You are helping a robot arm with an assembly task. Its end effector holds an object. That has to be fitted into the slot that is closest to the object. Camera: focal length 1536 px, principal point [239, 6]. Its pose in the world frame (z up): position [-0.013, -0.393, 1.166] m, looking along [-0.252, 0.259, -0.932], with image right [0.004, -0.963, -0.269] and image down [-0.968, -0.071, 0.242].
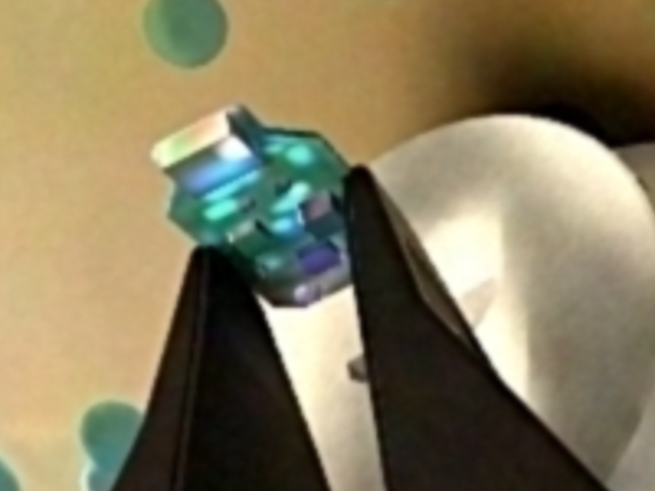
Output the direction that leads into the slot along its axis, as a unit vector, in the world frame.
[-0.66, -0.52, -0.54]
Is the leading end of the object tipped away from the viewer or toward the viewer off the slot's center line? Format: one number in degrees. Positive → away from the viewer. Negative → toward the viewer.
11.8
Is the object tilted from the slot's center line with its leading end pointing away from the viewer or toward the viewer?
Away
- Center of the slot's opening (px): [424, 341]
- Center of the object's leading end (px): [353, 284]
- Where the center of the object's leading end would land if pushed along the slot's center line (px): [442, 350]
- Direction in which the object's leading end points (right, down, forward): [0.49, 0.54, 0.69]
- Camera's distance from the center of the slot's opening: 21.5 cm
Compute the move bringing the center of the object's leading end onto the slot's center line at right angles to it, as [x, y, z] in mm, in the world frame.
[-0.3, 2.9, -2.5]
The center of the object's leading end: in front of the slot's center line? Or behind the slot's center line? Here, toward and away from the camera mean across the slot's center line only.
In front
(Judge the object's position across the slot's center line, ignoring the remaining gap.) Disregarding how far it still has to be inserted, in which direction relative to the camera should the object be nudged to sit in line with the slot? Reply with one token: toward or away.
away
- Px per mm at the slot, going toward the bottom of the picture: 7.4
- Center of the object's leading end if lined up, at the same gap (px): [334, 275]
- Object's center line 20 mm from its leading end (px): [279, 213]
